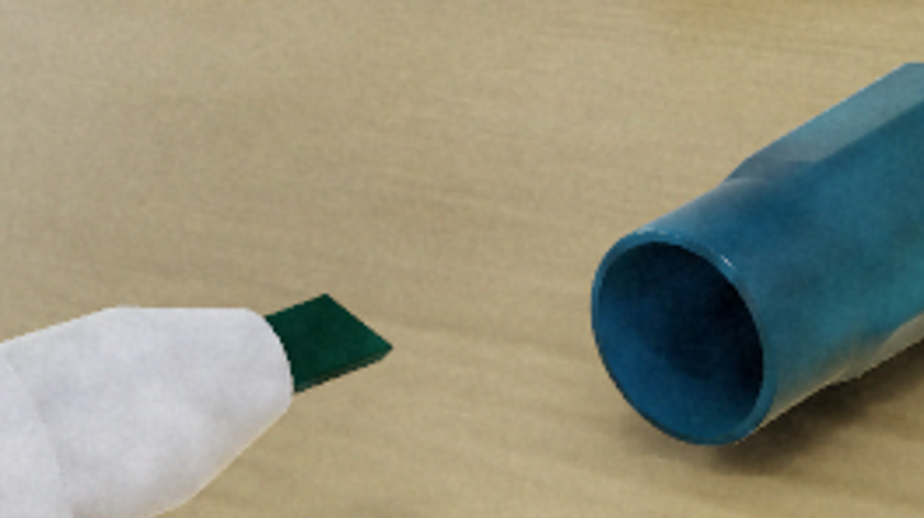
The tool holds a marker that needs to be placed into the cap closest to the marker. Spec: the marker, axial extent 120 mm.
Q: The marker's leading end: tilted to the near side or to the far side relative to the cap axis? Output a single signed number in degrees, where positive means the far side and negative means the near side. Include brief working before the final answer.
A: If it were straight, the marker would be seen about 50° from end-on
It's seen about 63° from end-on
Its tail end leans 63 - 50 = 13° to the far side, so its leading end points to the near side
Answer: -13
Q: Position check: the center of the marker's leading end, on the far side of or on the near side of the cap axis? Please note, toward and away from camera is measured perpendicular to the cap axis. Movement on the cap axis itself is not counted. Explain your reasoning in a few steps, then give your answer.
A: Leading end at (377, 334), cap at (678, 340)
Gap along the axis ≈ 15.7 mm
Pushed straight in, it lands at (544, 246)
Its miss has a component of 72.2 px to the far side
Scale that way ≈ 11.1 px/mm
Offset = 72.2 / 11.1 = 6.5 mm
Answer: far side
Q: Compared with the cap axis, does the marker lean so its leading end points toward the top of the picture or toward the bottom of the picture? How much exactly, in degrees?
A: down, 6 degrees
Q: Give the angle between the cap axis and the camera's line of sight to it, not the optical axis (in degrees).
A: 45 degrees
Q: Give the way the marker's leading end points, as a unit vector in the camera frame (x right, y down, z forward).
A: [0.81, -0.33, 0.47]
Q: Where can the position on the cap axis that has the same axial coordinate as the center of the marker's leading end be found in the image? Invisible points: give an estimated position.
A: (515, 436)
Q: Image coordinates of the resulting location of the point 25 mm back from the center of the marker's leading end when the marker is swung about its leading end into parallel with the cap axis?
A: (62, 499)
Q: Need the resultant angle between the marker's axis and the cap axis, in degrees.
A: 14 degrees
